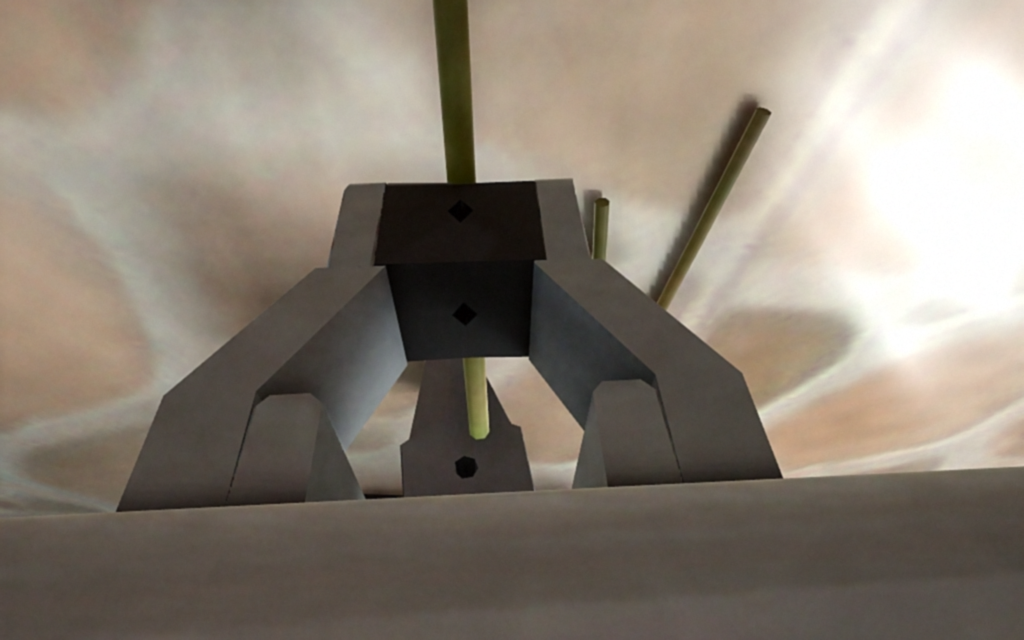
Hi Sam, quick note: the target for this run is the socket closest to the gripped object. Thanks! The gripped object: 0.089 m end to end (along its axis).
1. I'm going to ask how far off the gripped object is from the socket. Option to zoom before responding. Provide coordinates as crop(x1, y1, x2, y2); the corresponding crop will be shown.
crop(360, 350, 540, 530)
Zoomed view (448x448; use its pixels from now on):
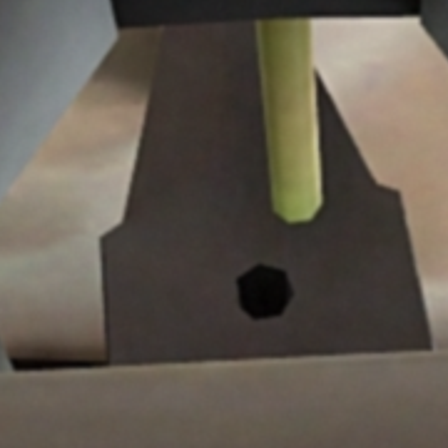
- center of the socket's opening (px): [263, 291]
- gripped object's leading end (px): [296, 202]
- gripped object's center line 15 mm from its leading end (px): [289, 86]
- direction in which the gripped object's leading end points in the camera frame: [0.00, 0.71, 0.71]
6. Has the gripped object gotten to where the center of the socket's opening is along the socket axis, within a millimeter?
no
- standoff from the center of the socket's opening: 9.6 mm
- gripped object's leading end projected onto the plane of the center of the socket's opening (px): [299, 258]
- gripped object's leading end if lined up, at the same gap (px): [258, 236]
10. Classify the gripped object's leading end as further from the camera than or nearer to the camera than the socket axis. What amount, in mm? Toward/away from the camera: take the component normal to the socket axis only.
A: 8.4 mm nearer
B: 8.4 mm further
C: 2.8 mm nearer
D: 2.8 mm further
D
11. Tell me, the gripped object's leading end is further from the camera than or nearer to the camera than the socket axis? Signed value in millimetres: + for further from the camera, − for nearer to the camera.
2.8
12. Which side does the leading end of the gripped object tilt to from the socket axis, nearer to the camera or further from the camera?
nearer
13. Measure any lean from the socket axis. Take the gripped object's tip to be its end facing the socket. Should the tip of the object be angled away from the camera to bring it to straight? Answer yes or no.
yes
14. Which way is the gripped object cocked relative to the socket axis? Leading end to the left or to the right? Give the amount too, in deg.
0.5° right
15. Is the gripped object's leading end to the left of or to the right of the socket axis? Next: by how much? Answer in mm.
3.3 mm right
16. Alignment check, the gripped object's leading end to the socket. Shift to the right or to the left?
left
